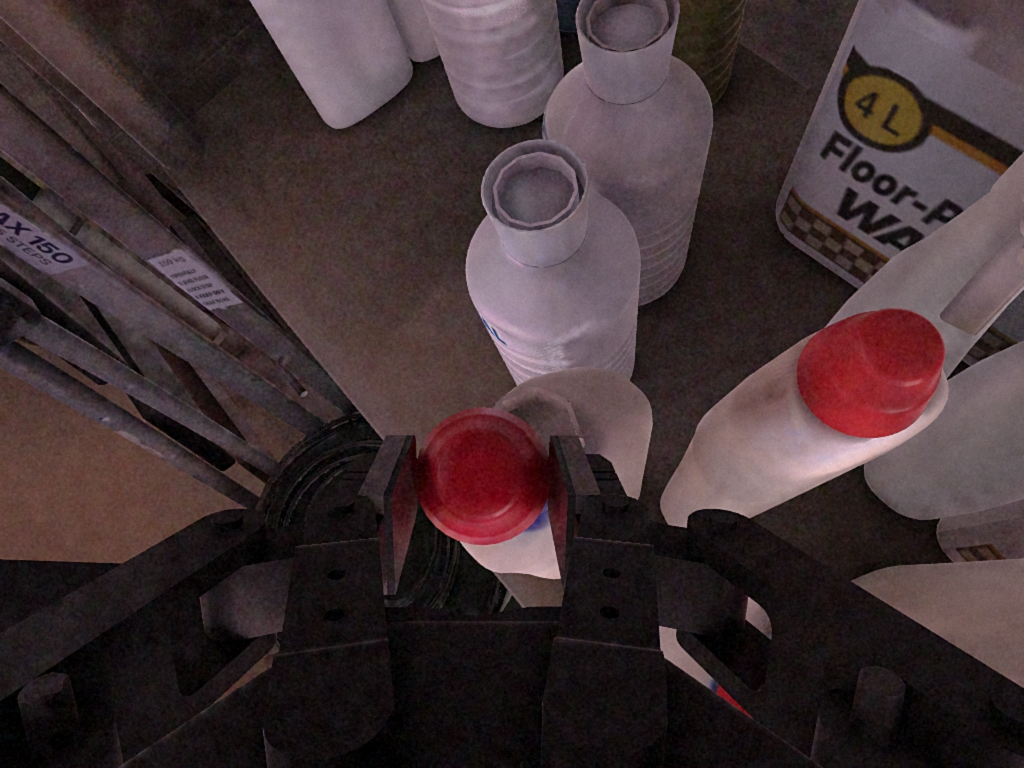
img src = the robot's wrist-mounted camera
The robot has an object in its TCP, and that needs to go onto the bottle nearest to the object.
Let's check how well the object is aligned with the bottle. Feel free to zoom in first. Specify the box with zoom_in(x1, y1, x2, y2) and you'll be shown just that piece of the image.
zoom_in(300, 310, 660, 670)
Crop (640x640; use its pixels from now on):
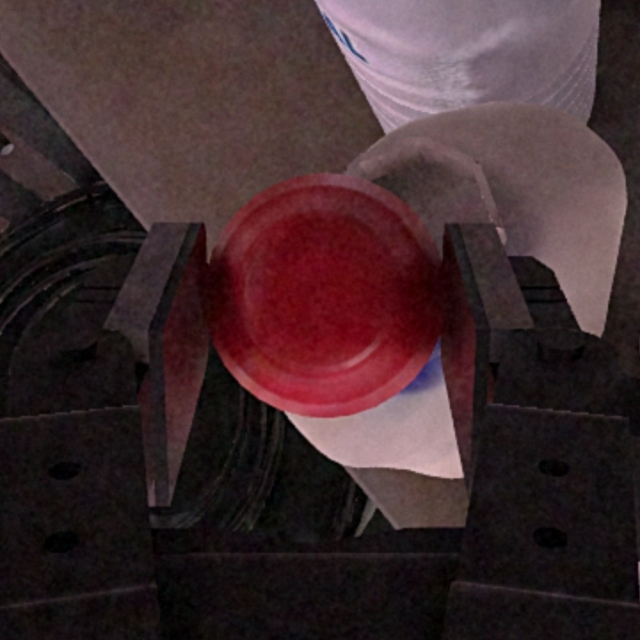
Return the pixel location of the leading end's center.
x=325, y=293
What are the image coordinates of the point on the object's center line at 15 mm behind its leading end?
x=322, y=293
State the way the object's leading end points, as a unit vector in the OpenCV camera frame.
[-0.01, 0.14, 0.99]
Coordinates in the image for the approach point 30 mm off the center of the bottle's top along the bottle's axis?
x=380, y=171
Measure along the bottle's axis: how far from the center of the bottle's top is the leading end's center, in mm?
Unclear from nearly end-on: roughly 0 to 16 mm. A look from the side would settle it.
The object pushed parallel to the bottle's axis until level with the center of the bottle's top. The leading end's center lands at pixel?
x=342, y=306
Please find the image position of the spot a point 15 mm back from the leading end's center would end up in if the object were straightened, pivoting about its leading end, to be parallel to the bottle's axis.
x=302, y=276
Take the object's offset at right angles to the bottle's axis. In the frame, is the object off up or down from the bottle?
down
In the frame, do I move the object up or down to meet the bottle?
up
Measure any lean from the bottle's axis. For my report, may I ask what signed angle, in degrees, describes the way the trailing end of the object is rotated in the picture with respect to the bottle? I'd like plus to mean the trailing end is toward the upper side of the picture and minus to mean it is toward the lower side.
-9°
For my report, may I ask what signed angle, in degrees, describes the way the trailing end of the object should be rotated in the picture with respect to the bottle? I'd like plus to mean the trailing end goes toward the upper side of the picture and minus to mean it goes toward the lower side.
+9°
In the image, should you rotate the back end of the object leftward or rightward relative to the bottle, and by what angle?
Leftward, 10°
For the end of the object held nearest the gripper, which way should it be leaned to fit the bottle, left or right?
left
